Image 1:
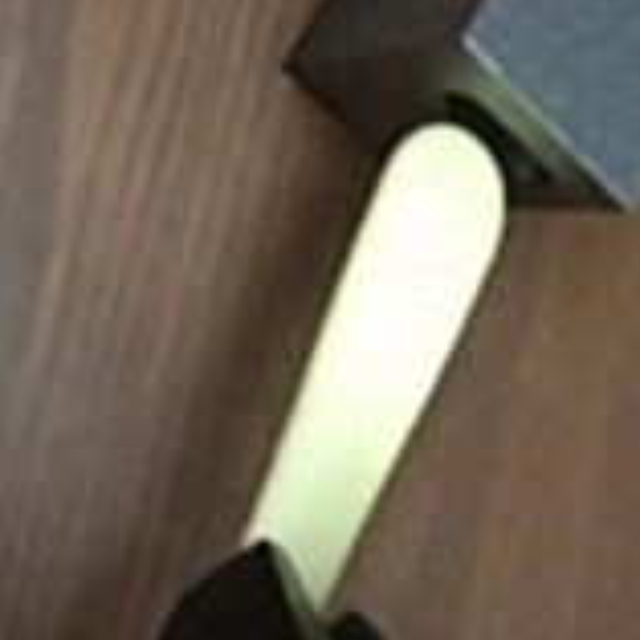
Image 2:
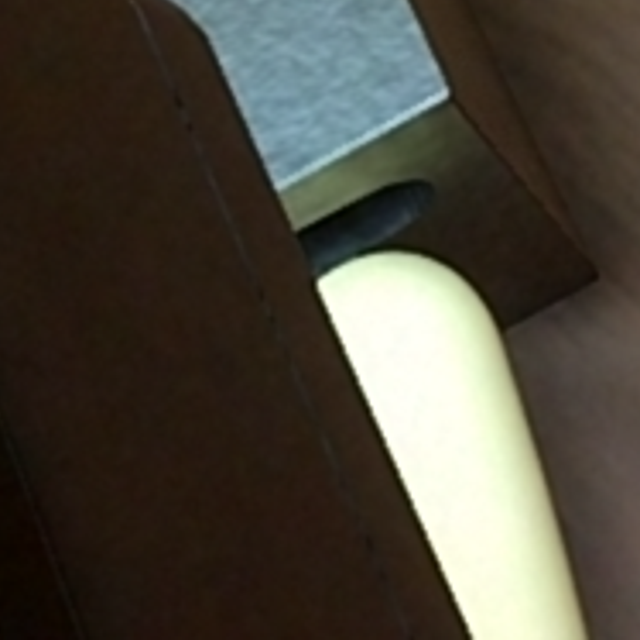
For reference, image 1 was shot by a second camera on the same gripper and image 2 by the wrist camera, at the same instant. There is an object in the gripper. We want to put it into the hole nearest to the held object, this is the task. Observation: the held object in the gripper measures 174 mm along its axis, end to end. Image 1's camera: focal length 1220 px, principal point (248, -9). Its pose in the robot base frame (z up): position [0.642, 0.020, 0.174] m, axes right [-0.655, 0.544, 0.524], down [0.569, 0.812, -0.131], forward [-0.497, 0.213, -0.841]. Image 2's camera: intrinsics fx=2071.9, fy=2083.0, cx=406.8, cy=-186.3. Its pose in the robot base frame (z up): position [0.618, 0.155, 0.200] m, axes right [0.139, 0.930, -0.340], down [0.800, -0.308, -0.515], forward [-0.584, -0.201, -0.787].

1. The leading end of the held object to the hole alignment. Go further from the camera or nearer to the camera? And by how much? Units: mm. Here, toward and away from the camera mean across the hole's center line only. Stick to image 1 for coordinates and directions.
Nearer, 5.4 mm

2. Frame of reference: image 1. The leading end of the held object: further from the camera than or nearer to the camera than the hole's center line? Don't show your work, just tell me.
Further

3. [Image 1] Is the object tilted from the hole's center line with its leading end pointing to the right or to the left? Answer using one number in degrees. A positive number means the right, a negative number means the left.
-5

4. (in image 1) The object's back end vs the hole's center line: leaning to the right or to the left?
Right

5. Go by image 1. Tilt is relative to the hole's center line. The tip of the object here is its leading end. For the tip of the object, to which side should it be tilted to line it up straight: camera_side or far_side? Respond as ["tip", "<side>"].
["tip", "camera_side"]
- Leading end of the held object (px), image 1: (468, 142)
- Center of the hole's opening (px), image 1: (498, 140)
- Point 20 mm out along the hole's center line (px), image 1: (439, 250)
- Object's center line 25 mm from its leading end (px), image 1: (412, 275)
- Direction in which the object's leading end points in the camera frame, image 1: [0.43, -0.70, 0.57]
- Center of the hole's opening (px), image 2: (320, 246)
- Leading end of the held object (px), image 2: (347, 273)
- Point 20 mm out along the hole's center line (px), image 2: (397, 445)
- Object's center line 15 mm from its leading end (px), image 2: (391, 407)
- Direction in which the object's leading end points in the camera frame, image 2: [-0.28, -0.62, 0.73]
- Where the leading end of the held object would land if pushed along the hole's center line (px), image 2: (347, 271)
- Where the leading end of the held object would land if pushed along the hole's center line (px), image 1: (469, 141)
